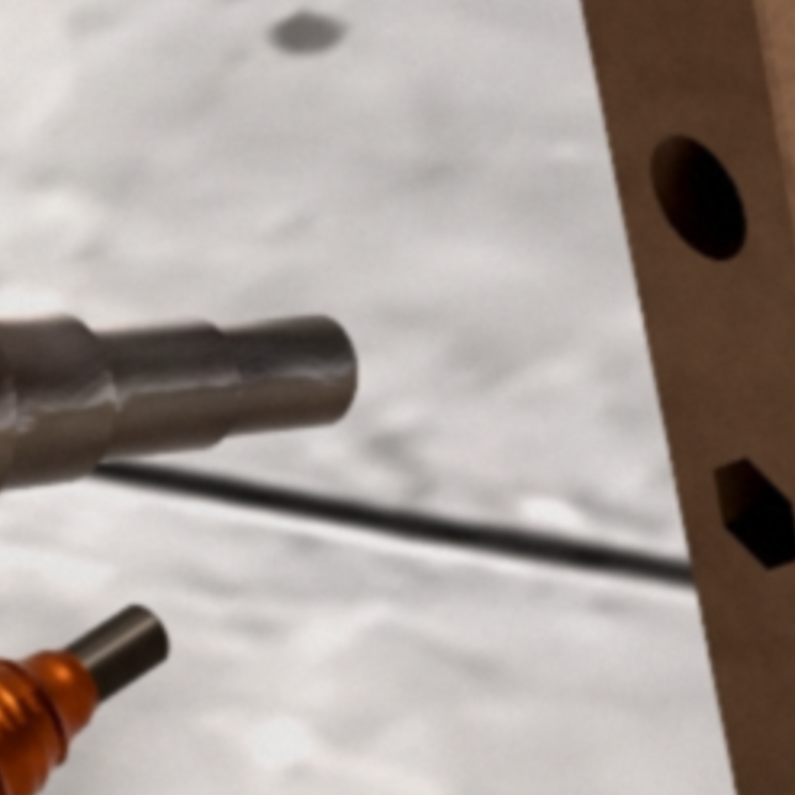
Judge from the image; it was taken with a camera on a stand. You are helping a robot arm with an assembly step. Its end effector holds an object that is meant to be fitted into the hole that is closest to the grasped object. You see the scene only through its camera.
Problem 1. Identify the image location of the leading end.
(328, 369)
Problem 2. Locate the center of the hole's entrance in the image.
(698, 198)
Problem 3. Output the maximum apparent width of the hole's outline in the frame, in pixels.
138 px
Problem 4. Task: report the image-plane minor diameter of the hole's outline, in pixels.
76 px
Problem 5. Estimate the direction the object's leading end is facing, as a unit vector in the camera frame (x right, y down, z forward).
[0.65, -0.02, 0.76]
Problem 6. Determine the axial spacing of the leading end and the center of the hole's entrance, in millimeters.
26.1 mm
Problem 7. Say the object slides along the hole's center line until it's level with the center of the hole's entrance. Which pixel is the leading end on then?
(697, 159)
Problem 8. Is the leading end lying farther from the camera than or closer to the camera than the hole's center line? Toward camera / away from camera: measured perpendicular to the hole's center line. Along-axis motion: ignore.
Closer
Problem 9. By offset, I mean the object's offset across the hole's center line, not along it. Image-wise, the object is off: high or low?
High
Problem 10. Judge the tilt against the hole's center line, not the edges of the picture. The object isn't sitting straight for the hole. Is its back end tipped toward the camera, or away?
Toward
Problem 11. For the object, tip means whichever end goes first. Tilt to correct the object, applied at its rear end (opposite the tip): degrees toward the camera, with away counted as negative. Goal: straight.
-18°
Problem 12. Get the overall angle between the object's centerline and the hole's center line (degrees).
24°
